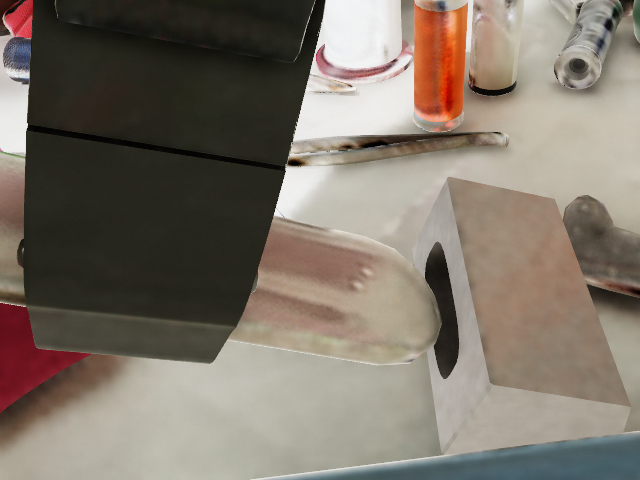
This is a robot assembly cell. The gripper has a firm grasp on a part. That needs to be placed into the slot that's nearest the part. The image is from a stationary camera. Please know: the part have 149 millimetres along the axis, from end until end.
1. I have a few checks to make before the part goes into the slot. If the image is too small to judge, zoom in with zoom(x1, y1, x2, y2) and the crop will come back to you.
zoom(220, 150, 550, 480)
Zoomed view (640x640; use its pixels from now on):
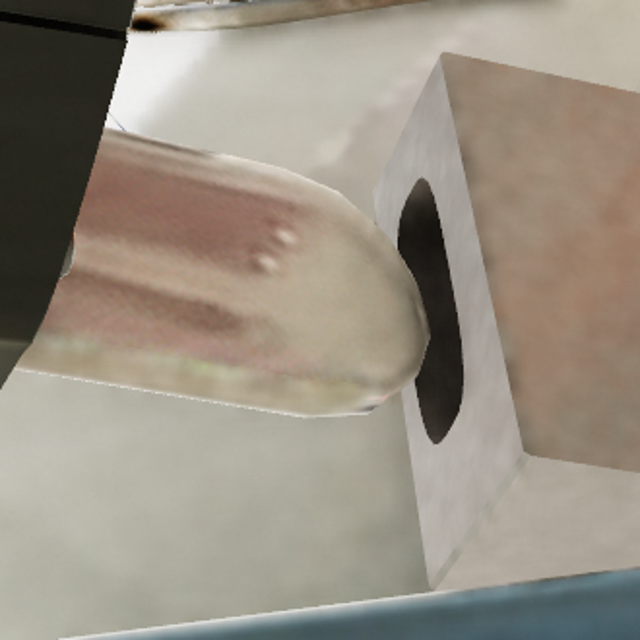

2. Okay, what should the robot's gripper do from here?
Tilt the part's back end 11 degrees farther from the camera, pivoting on its leading end. Shift the part 1.4 mm farther from the camera. Then slide it straight in.
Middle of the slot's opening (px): (427, 303)
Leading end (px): (416, 310)
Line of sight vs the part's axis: 59 degrees
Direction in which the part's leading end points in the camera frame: [0.91, 0.21, 0.36]
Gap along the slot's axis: 1.7 mm
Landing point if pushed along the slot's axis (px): (430, 313)
